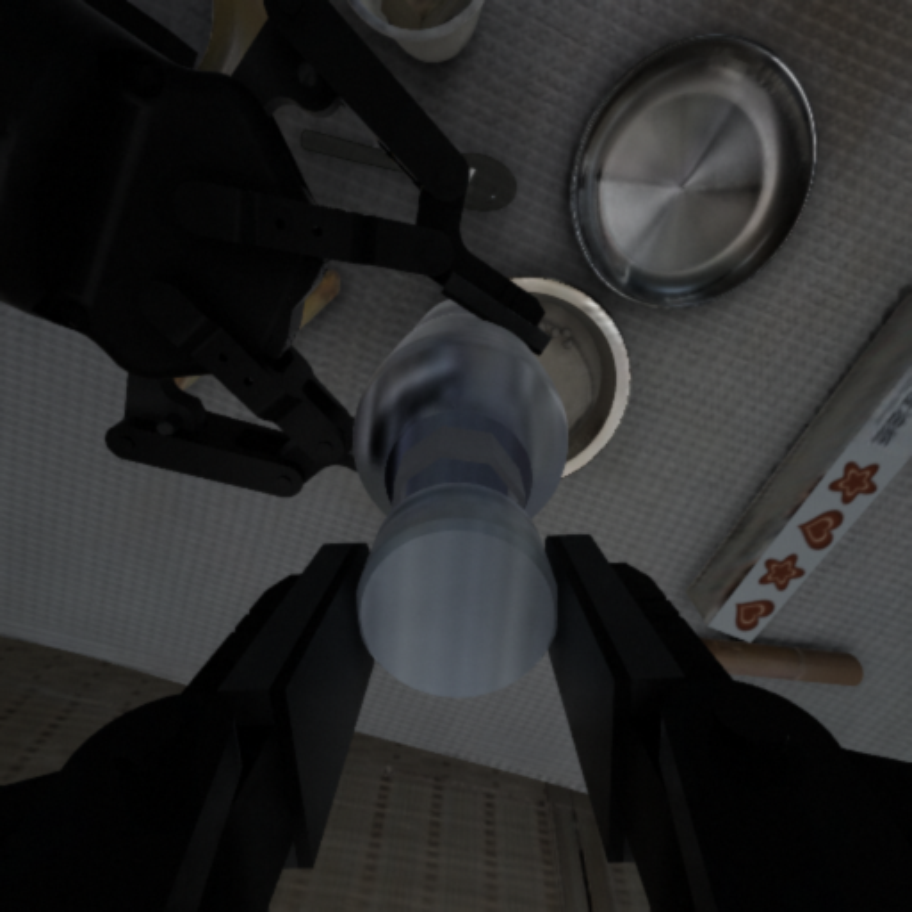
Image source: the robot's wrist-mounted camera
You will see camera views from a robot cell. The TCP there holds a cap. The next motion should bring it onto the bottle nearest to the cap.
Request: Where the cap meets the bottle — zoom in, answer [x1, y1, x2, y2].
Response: [270, 370, 600, 700]
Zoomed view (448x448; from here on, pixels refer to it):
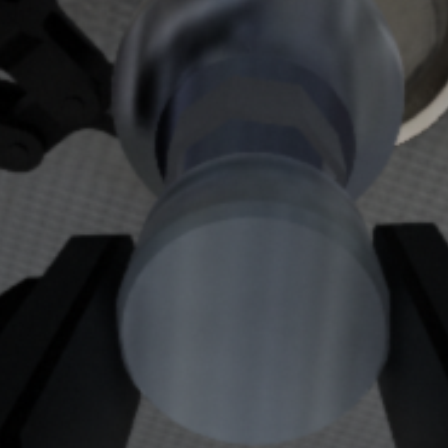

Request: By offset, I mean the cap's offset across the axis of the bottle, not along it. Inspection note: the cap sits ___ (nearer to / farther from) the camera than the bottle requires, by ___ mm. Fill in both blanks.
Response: Farther from, 7.7 mm

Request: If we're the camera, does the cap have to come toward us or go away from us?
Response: toward us

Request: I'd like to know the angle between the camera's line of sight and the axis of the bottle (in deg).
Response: 29°

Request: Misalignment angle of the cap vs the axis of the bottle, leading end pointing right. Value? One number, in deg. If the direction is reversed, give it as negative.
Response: -1

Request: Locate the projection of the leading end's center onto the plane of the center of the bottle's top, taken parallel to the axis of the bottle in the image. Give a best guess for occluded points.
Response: (255, 241)

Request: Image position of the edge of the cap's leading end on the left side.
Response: (138, 256)

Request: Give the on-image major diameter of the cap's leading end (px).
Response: 232 px

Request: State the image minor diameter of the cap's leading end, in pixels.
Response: 207 px

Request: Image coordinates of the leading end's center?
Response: (254, 261)

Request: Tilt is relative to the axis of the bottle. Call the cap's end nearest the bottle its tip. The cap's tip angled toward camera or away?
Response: away

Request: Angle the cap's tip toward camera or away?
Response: toward

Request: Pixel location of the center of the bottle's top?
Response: (252, 193)

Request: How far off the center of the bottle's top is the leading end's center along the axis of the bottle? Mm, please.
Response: 4.8 mm

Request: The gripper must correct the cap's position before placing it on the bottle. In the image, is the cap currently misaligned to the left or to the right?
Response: To the right

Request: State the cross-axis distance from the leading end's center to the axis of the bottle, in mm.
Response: 7.7 mm
